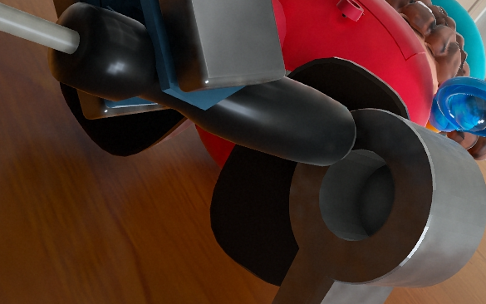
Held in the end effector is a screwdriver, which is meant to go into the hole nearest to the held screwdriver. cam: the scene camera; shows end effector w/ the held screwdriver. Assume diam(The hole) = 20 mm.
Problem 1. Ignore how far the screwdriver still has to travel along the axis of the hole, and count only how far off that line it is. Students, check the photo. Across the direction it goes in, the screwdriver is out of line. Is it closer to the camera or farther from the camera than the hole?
Farther
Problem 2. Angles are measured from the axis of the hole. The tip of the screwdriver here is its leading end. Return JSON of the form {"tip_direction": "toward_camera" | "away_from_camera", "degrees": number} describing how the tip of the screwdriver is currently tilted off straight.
{"tip_direction": "away_from_camera", "degrees": 1.8}
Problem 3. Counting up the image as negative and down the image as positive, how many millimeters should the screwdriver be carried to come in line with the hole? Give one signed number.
+11.0 mm
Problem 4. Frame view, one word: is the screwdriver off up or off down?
up
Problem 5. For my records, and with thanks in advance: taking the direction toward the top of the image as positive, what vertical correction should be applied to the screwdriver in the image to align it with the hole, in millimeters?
-11.0 mm
